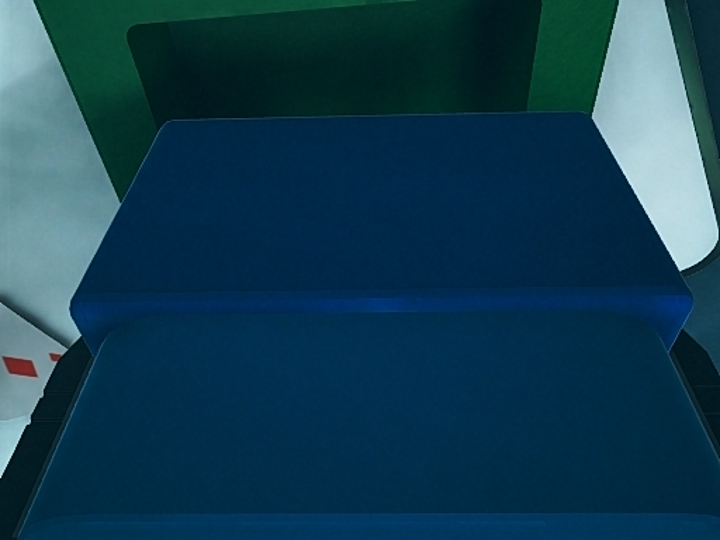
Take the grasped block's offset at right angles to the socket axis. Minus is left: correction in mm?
-3.5 mm

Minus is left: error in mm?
3.5 mm

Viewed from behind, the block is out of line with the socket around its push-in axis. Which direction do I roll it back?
Counterclockwise

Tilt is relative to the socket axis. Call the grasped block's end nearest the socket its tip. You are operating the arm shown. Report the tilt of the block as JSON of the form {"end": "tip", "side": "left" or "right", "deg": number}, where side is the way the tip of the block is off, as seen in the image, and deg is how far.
{"end": "tip", "side": "right", "deg": 4}

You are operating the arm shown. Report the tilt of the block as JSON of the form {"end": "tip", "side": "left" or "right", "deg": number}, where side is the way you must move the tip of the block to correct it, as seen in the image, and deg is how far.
{"end": "tip", "side": "left", "deg": 4}

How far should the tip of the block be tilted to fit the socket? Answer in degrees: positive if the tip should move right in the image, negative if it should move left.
-4°

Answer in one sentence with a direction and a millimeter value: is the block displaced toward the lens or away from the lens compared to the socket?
It is displaced 7.0 mm away from the lens.

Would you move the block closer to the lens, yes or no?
Yes

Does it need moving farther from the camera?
No.
